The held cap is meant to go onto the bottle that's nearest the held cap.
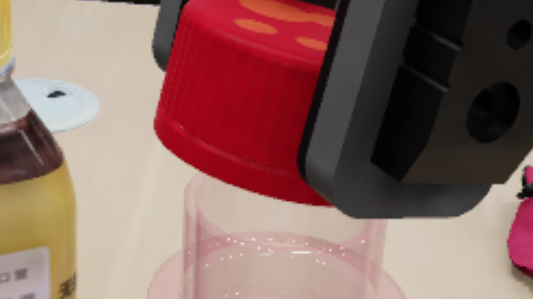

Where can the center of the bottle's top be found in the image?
[285, 197]
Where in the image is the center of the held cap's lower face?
[273, 152]
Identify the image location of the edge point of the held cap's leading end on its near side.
[271, 199]
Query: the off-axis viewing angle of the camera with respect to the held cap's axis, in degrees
71
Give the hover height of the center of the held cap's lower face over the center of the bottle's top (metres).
0.0066
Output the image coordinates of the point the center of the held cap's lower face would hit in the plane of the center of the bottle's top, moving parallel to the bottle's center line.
[269, 200]
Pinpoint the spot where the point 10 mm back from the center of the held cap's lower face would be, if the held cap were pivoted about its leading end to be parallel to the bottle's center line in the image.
[280, 75]
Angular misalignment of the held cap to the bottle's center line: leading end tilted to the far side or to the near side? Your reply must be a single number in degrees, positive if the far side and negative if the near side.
-7
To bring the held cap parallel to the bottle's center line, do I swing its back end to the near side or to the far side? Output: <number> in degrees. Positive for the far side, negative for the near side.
-7
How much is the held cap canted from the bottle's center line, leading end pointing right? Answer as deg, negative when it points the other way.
-10
